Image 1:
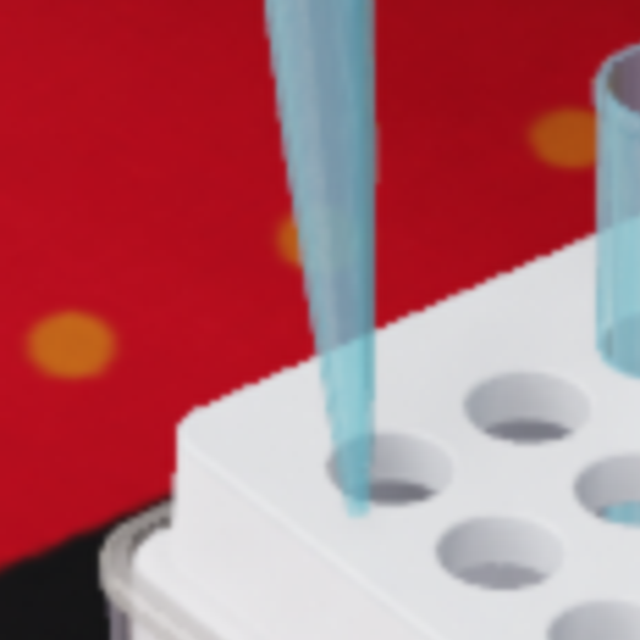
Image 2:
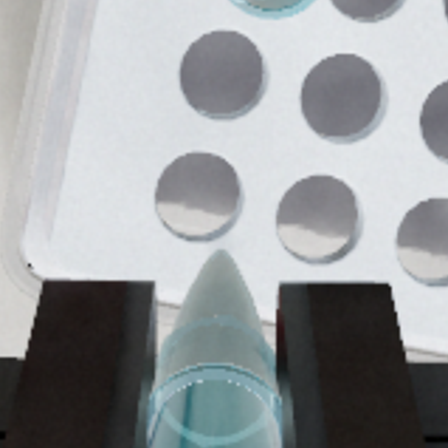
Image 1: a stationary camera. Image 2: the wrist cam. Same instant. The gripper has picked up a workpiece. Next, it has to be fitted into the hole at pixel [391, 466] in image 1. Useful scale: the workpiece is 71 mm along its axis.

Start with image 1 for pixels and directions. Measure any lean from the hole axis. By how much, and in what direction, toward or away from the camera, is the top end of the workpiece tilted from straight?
4° away from the camera

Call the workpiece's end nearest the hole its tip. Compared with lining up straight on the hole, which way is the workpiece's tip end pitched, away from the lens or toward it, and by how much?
Toward the lens, 4°

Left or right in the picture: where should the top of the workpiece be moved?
Right

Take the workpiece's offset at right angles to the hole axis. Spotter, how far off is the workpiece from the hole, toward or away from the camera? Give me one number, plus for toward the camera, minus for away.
+5.1 mm

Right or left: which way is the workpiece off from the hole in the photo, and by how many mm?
Left, 2.0 mm

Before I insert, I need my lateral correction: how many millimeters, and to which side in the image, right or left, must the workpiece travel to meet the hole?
2.0 mm, right
